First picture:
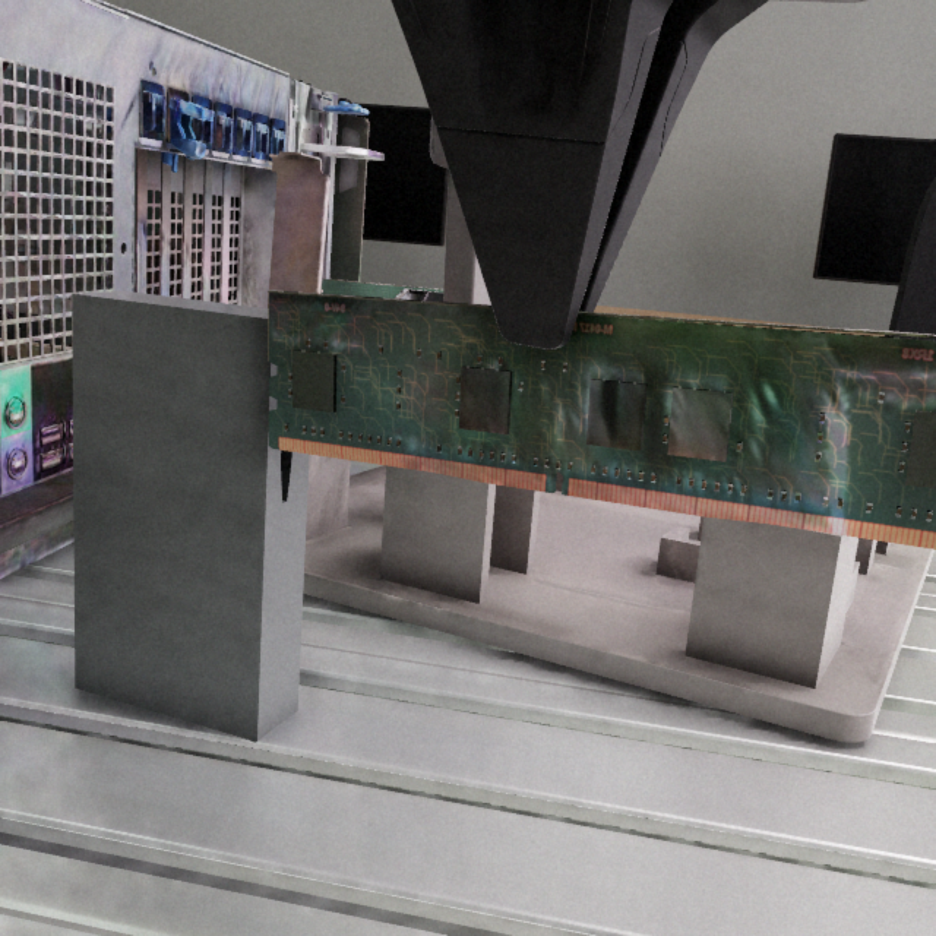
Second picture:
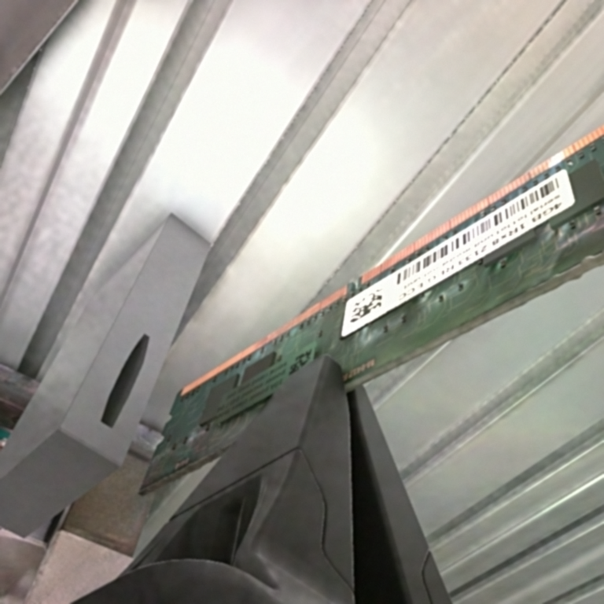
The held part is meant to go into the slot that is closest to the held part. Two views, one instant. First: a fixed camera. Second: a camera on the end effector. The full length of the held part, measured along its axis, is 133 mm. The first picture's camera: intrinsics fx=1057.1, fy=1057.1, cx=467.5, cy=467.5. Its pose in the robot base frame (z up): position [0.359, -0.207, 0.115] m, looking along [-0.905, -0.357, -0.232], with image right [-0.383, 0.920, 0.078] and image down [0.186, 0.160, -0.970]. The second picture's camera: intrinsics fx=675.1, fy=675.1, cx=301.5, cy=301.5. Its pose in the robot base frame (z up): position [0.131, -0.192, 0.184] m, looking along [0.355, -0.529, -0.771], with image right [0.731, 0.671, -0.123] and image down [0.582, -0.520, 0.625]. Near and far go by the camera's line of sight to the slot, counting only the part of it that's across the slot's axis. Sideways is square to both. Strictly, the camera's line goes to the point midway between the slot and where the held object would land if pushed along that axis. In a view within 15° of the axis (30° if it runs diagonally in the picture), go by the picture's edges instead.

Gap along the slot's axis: 3.5 mm

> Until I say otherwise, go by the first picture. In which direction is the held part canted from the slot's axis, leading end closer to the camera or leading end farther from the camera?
Farther

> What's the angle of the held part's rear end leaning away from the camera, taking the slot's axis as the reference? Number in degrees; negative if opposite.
-4
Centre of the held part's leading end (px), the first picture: (270, 370)
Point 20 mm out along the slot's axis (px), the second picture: (172, 338)

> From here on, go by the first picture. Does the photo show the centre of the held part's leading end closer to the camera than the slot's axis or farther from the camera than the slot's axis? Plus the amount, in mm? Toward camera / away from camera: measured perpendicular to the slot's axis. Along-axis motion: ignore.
Closer, 15.7 mm

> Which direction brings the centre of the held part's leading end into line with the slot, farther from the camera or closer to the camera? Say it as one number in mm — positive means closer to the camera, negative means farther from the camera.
-15.7

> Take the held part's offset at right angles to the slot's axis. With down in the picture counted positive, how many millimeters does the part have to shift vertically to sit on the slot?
11.1 mm

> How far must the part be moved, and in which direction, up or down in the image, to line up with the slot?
11.1 mm down
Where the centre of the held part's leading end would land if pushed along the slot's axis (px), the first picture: (254, 367)
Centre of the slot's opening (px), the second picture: (127, 376)
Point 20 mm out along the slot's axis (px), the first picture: (372, 443)

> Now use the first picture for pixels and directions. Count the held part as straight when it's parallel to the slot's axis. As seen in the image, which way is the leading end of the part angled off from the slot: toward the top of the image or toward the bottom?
bottom

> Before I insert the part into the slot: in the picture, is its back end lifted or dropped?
Lifted
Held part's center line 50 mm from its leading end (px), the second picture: (308, 356)
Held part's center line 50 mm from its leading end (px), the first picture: (504, 396)
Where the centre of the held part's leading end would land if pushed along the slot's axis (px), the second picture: (153, 446)
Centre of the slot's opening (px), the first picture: (287, 428)
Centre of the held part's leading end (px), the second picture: (160, 440)
